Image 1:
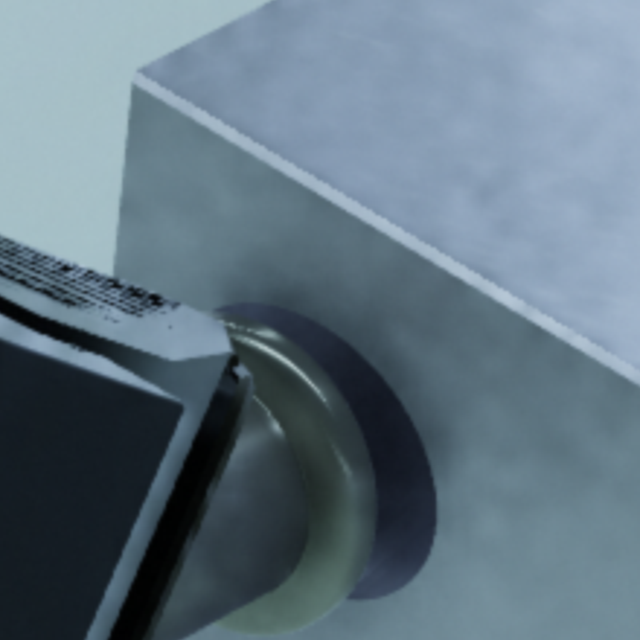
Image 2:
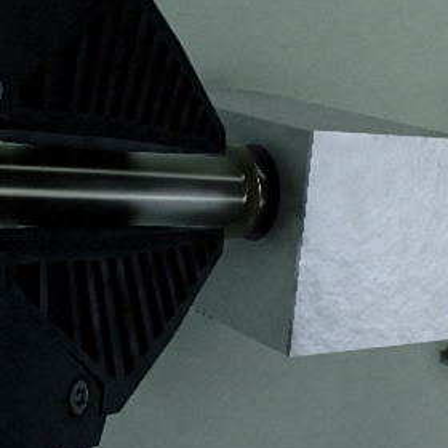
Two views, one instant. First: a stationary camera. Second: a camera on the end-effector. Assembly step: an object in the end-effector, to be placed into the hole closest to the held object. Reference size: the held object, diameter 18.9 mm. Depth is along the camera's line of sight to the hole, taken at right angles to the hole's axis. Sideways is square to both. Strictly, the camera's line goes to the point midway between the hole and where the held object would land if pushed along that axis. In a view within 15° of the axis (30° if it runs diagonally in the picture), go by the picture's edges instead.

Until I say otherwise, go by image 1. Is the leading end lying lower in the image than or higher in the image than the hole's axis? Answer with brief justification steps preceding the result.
Leading end at (248, 470), hole at (299, 456)
Gap along the axis ≈ 4.8 mm
Pushed straight in, it lands at (299, 432)
Its miss has a component of 20.0 px up in the image
Scale that way ≈ 17.08 px/mm
Offset = 20.0 / 17.08 = 1.2 mm
So: Higher
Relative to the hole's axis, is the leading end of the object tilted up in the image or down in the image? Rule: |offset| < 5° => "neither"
Down
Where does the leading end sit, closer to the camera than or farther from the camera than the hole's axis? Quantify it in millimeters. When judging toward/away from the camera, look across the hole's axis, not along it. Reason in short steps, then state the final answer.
Image 1: leading end at (248, 470), hole at (299, 456)
Image 2: leading end at (235, 191), hole at (252, 192)
Let g be the gap along the axis, d the offset away from image 1's camera, and s the offset downward in image 1
s ≈ -1.2 mm
In image 1 it looks 2.8 mm out along the axis: 0.76 g + 0.65 d = 2.8
In image 2 it looks -0.1 mm across the axis (down is positive): -0.64 d + 0.77 s = -0.1
Solving: g = 4.8 mm, d = -1.3 mm
So: Closer, 1.3 mm
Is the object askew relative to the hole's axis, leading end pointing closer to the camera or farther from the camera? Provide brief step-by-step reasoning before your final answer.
Leading end at (248, 470)
10 mm back along its center line: (131, 525)
If it were straight, that would be at (132, 555)
The difference has a component of 14.7 px closer to the camera
At about 10.8 px/mm, that's 14.7 / 10.8 = 1.4 mm
Its back end leans asin(1.4 / 10) = 8° that way, so its leading end points farther from the camera
So: Farther
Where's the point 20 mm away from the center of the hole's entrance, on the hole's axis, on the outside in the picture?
(70, 629)
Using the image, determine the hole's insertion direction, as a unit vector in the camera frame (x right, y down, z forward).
[0.53, -0.52, 0.67]
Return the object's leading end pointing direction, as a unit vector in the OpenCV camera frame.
[0.52, -0.36, 0.78]
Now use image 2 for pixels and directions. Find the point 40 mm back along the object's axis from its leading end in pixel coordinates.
(46, 186)
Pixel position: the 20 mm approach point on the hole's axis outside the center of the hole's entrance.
(157, 191)
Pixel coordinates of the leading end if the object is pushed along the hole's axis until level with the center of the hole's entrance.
(257, 192)
